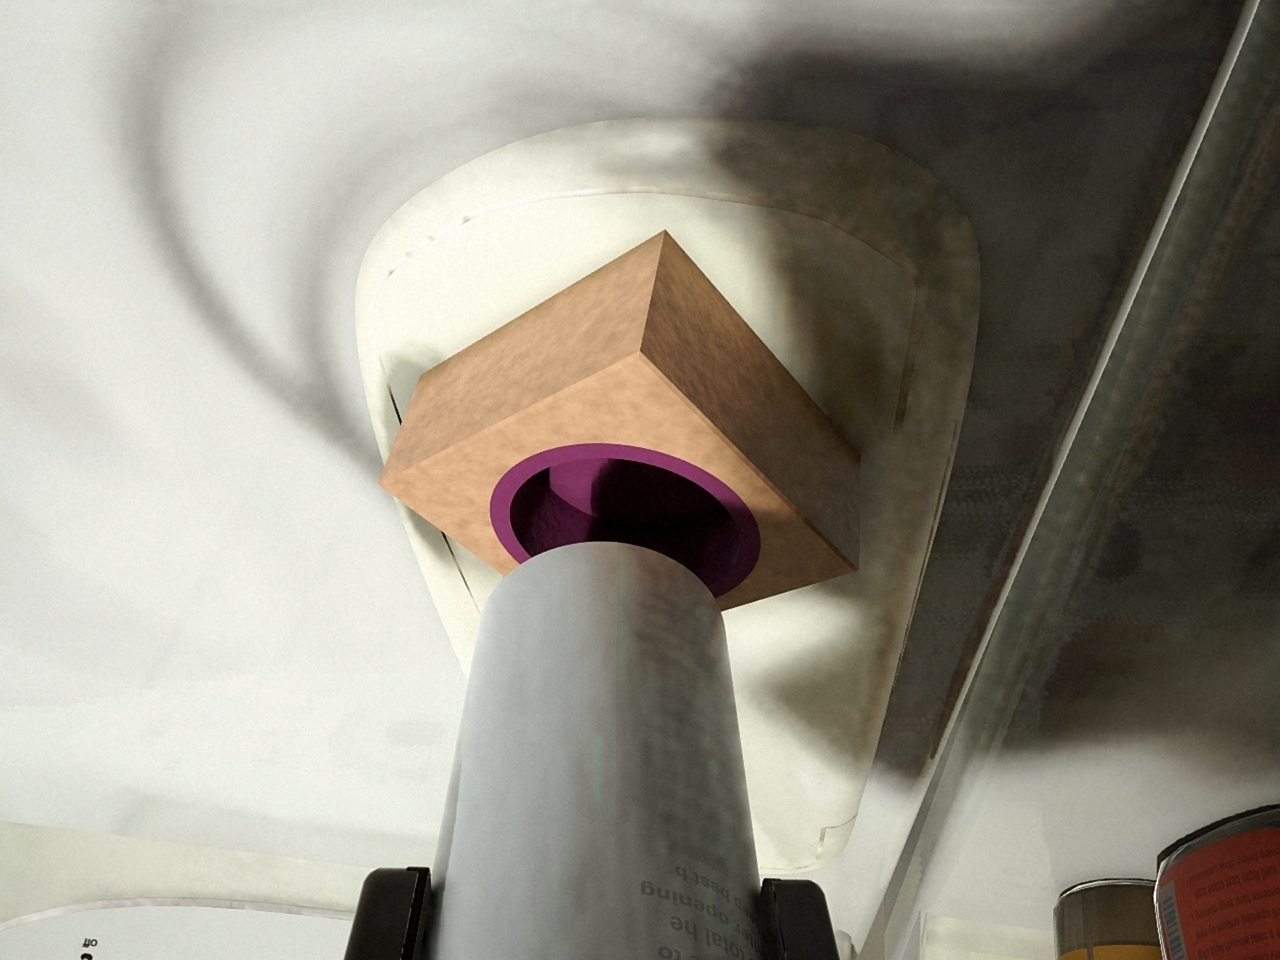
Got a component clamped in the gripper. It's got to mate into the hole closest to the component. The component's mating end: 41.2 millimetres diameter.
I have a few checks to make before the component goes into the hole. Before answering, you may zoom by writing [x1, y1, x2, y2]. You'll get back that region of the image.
[200, 200, 960, 960]
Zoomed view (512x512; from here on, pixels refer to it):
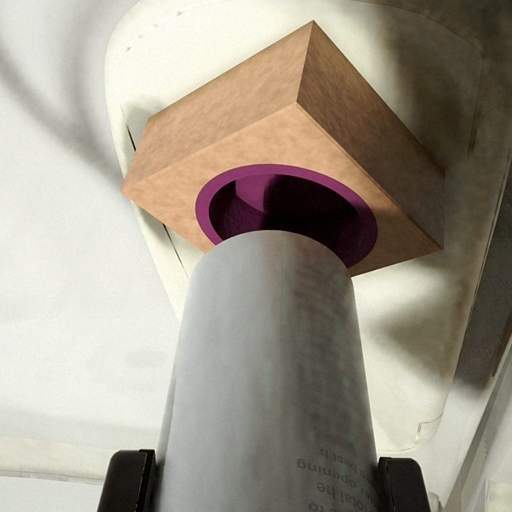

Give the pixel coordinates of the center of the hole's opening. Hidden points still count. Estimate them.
(285, 225)

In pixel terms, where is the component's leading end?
(270, 298)

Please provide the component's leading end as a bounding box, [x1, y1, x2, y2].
[187, 229, 354, 359]

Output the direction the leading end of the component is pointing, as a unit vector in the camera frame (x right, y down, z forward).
[-0.02, -0.51, 0.86]

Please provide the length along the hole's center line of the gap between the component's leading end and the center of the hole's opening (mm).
27 mm

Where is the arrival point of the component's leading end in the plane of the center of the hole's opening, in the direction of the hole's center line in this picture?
(287, 212)

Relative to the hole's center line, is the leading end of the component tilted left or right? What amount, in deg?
Left, 6 deg

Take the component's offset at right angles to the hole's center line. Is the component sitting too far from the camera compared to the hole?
No

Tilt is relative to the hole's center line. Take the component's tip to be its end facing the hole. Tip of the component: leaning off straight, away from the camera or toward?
Away
